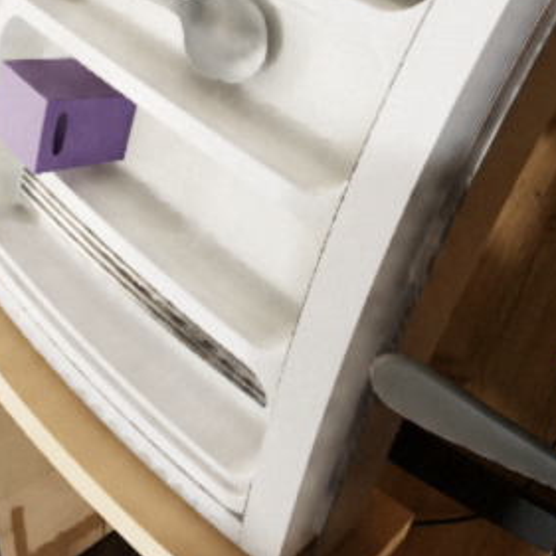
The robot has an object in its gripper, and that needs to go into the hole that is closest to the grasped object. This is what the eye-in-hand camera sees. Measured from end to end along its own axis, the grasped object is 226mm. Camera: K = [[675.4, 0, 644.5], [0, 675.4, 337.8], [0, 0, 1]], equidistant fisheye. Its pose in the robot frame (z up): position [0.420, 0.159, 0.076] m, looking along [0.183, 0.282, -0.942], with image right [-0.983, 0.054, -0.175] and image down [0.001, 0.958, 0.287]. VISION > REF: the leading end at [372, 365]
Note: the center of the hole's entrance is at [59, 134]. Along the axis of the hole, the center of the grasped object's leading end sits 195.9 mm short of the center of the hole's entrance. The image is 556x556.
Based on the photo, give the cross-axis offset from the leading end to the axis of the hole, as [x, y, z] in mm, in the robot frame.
[5.4, 8.4, -9.5]
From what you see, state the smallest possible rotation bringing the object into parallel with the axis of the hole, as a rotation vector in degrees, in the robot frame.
[4, 7, 2]
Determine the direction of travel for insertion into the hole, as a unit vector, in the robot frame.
[0.84, -0.54, 0.00]
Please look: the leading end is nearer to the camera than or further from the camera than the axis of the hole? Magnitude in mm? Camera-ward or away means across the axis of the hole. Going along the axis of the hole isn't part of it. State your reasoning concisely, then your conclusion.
Leading end at [372, 365], hole at [59, 134]
Gap along the axis ≈ 195.9 mm
Pushed straight in, it lands at [47, 114]
Its miss has a component of 21.9 px nearer to the camera
Scale that way ≈ 1.62 px/mm
Offset = 21.9 / 1.62 = 13.5 mm
Final answer: nearer, 13.5 mm
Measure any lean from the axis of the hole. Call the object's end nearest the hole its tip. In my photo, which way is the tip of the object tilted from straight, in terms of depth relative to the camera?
Toward the camera
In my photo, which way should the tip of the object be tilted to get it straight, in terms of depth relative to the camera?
Away from the camera
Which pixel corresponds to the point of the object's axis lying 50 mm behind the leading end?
[513, 447]
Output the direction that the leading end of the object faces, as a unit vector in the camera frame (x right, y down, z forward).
[-0.86, -0.50, -0.14]
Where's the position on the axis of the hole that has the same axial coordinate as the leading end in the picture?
[378, 380]
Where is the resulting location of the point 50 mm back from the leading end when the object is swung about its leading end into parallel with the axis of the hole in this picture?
[508, 455]
